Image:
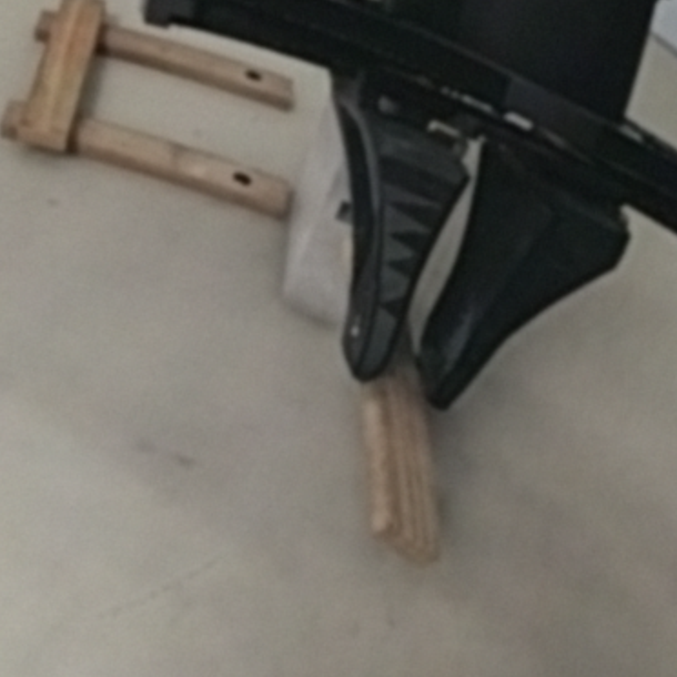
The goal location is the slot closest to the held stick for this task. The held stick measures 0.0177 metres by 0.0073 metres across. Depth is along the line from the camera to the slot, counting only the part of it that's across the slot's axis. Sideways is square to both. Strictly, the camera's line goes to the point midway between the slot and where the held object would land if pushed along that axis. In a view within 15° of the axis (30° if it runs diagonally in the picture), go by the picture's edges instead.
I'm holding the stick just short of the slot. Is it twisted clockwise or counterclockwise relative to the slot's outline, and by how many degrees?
Clockwise, 17.8 degrees.
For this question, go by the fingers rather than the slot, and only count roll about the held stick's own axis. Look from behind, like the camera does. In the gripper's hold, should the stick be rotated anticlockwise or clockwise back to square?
It should be rotated anticlockwise by 16.1 degrees.
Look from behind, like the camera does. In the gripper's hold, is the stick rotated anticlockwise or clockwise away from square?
It's rotated clockwise by 16.1 degrees.
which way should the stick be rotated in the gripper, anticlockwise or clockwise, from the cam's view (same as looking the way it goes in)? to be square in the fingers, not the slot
anticlockwise
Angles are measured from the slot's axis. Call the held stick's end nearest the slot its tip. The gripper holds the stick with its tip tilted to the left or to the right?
The tip is tilted to the left.
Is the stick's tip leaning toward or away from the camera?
It's leaning away from the camera.
